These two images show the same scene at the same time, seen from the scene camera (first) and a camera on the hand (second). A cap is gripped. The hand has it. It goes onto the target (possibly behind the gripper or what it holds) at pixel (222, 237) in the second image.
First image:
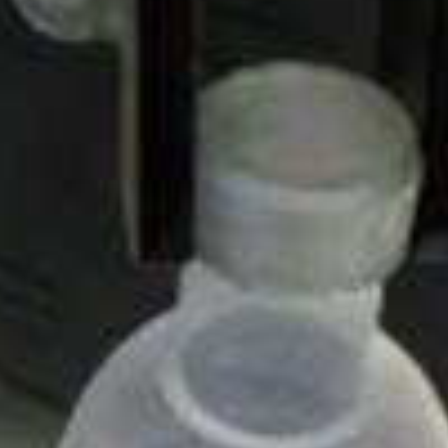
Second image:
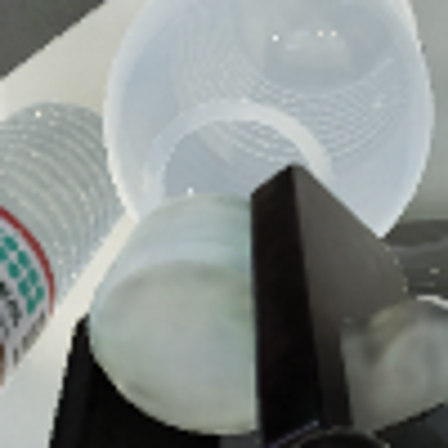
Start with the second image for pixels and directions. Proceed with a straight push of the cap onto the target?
Not yet. Move the cap 2.3 mm to the left and 3.1 mm toward the viewer. Then slide it straight on.
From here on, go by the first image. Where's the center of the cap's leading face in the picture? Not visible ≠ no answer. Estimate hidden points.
[294, 220]
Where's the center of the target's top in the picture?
[281, 282]
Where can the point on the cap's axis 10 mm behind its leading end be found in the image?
[302, 153]
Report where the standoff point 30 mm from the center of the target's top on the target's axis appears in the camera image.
[304, 75]
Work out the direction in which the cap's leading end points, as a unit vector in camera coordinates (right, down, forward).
[-0.06, 0.72, 0.69]
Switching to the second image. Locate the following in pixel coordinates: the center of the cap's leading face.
[221, 286]
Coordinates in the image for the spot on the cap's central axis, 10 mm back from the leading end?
[205, 331]
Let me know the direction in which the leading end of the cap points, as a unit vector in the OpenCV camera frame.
[0.15, -0.48, 0.86]
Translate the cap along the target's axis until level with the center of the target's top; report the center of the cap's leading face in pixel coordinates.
[230, 261]
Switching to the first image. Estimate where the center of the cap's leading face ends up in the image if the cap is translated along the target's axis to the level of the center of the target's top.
[289, 262]
